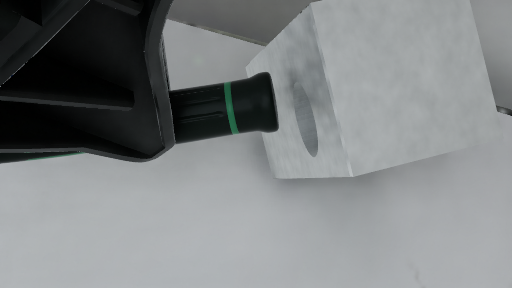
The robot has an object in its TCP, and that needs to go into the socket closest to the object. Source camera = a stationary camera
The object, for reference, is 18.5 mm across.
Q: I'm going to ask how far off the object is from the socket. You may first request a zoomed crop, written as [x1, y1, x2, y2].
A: [80, 0, 330, 250]
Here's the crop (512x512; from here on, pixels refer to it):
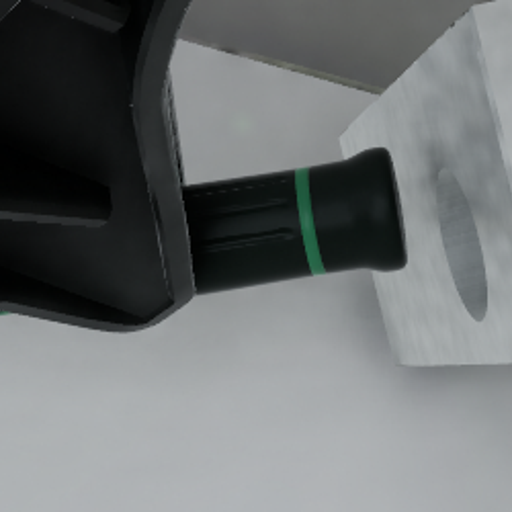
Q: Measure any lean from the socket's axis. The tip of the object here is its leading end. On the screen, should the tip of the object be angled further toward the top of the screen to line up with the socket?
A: Yes
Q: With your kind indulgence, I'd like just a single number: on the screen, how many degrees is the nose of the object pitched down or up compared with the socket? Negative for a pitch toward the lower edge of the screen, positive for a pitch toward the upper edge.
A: -4°
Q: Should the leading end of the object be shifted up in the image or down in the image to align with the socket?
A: Down
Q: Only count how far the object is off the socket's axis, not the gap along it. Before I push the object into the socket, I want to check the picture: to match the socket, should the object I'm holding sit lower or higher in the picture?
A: lower
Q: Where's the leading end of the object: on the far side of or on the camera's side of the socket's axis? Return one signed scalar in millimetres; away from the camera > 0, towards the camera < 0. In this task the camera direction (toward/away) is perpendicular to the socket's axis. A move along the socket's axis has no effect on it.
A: 8.2
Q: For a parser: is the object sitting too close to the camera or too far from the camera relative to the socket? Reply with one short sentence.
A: It is too far from the camera.
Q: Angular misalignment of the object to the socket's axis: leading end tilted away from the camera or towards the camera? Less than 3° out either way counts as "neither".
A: Towards
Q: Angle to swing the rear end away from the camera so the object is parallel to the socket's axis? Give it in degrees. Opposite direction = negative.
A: -13
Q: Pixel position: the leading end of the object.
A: [401, 206]
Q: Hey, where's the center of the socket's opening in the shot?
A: [461, 245]
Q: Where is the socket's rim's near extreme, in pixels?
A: [480, 242]
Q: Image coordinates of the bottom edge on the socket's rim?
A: [479, 322]
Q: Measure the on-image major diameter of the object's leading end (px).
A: 124
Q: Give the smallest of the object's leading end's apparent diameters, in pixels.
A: 5
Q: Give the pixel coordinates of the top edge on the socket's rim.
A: [443, 168]
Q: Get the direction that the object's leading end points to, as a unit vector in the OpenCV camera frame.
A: [0.99, -0.15, -0.07]
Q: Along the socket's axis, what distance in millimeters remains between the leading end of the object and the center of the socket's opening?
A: 5.6 mm
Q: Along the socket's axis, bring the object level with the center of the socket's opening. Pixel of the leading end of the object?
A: [437, 198]
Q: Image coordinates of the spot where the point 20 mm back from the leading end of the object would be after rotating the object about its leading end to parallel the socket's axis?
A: [270, 237]
